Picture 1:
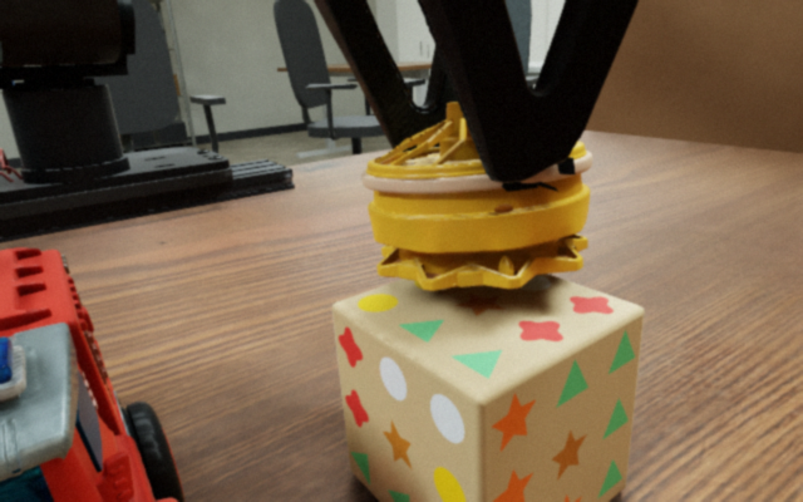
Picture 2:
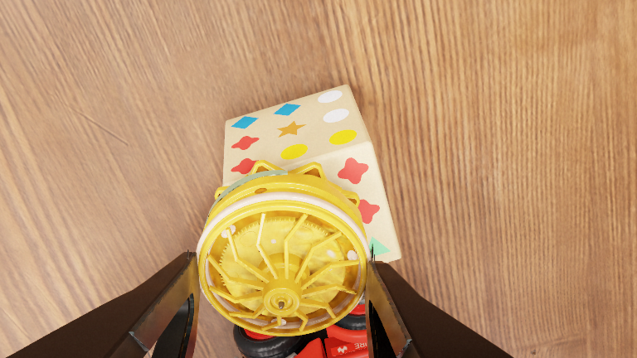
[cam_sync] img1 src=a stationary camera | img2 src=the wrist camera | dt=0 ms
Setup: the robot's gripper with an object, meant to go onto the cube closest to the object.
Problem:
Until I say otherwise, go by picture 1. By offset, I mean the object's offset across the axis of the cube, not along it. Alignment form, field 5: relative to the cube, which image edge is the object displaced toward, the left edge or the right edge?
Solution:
Left edge
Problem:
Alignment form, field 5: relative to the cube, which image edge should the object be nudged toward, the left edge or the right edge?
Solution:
Right edge
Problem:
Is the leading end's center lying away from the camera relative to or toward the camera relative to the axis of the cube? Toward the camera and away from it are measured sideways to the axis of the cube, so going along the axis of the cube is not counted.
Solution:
Away
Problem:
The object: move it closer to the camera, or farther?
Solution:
Closer
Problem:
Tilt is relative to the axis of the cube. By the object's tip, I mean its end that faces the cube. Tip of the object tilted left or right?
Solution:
Right
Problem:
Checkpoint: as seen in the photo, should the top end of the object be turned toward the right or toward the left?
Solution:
right
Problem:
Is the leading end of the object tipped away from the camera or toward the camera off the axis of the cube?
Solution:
Toward
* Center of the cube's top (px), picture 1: (482, 303)
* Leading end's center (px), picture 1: (479, 257)
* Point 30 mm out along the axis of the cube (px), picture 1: (482, 169)
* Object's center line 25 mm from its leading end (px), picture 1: (473, 151)
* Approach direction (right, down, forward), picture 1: [0.05, 0.93, 0.35]
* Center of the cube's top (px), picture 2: (318, 225)
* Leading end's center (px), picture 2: (286, 225)
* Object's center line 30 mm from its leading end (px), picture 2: (282, 287)
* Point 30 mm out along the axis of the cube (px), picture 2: (330, 283)
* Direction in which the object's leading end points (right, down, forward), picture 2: [-0.01, -0.51, 0.86]
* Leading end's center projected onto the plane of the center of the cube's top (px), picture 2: (285, 214)
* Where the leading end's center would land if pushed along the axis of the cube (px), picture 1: (479, 280)
